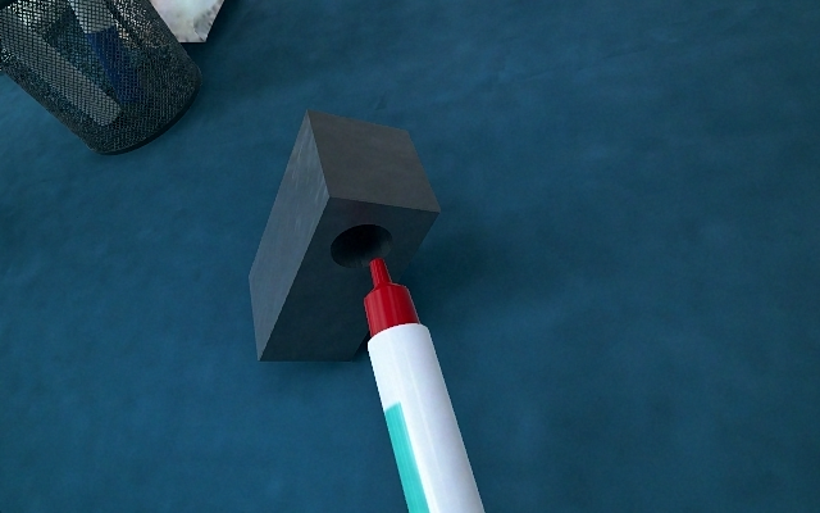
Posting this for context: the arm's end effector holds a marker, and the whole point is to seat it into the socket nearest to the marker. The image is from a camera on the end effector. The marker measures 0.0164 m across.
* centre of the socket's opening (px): (361, 247)
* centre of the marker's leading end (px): (376, 261)
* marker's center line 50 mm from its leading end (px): (426, 439)
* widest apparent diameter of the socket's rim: 64 px
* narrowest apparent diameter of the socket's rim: 42 px
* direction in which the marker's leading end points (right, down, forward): [-0.26, -0.85, 0.46]
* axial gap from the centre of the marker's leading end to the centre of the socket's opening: 6.5 mm
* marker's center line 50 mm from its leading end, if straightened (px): (426, 426)

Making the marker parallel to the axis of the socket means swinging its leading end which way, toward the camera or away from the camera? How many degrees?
away, 11°

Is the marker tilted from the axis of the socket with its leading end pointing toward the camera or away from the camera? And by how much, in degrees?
toward, 11°
